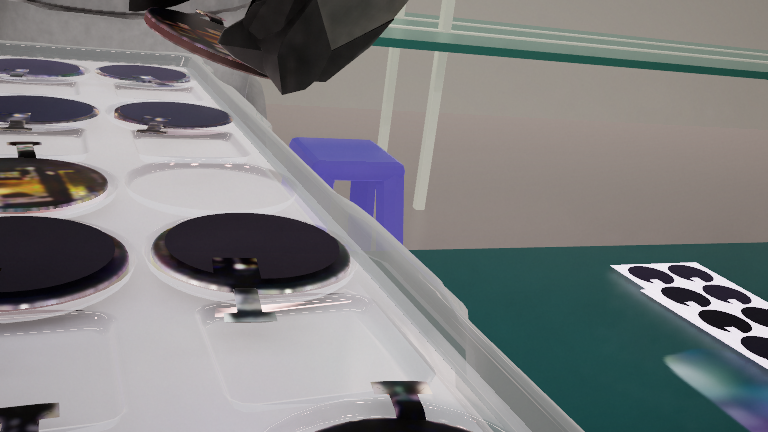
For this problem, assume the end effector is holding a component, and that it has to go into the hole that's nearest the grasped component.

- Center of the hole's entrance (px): (213, 182)
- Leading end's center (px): (221, 48)
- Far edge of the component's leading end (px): (223, 35)
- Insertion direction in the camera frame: [-0.12, 0.94, 0.32]
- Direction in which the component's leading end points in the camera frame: [-0.40, 0.87, 0.30]
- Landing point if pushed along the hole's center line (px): (215, 169)
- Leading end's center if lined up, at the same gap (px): (219, 55)
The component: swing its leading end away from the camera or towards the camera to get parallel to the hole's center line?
Towards
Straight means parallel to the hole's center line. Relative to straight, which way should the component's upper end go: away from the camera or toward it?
Its upper end should go away from the camera.
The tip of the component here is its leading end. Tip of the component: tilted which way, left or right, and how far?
16° to the left
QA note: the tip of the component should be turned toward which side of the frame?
Right
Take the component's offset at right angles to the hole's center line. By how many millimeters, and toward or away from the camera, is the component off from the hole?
13.8 mm away from the camera.
